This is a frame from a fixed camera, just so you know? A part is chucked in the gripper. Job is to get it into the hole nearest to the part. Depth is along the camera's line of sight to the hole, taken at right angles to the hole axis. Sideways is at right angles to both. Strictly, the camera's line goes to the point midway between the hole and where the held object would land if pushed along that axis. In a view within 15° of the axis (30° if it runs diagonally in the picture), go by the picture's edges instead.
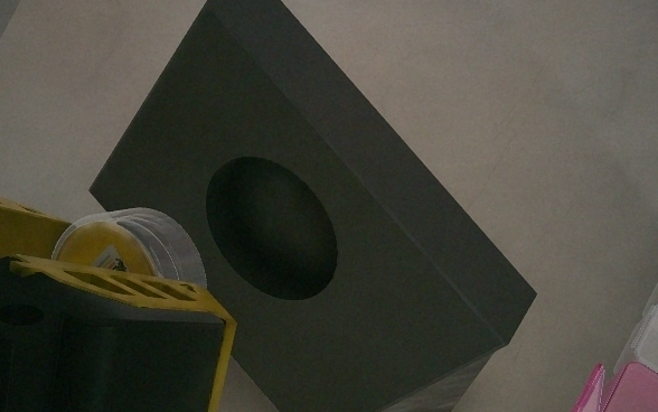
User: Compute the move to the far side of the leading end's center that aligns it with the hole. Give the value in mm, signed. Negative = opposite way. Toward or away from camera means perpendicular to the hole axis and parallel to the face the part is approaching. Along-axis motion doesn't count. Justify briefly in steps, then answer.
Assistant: Leading end at (146, 282), hole at (268, 231)
Gap along the axis ≈ 16.0 mm
Pushed straight in, it lands at (187, 253)
Its miss has a component of 77.5 px to the far side
Scale that way ≈ 2.49 px/mm
Offset = 77.5 / 2.49 = 31.1 mm
Final answer: -31.1

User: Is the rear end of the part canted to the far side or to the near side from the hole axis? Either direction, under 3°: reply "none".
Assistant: Near side

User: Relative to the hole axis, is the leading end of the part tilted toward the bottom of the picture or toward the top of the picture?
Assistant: Down

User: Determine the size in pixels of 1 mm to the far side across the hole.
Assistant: 2.8

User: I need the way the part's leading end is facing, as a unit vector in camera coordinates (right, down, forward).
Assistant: [0.45, -0.10, 0.89]

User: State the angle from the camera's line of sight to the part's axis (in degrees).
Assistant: 43
